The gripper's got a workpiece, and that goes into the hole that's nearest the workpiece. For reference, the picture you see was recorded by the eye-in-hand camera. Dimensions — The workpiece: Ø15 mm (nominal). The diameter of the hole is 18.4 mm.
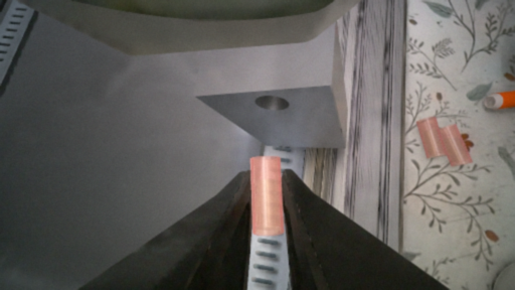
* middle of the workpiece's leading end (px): (265, 157)
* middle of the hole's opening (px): (272, 103)
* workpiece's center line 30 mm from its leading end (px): (267, 221)
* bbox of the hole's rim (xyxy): [254, 95, 289, 110]
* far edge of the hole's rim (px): (271, 110)
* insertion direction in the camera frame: [0.13, -0.97, 0.22]
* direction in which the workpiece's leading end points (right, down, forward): [-0.03, -0.98, 0.17]
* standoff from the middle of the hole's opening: 30 mm
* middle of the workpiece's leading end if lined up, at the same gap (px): (264, 158)
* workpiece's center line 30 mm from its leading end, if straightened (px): (257, 221)
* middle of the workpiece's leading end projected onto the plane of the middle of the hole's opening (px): (272, 101)
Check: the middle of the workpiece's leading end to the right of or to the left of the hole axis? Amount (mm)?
0 mm
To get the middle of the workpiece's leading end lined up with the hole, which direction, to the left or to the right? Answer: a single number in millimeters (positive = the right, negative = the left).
0
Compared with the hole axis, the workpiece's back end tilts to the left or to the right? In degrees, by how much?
right, 10°
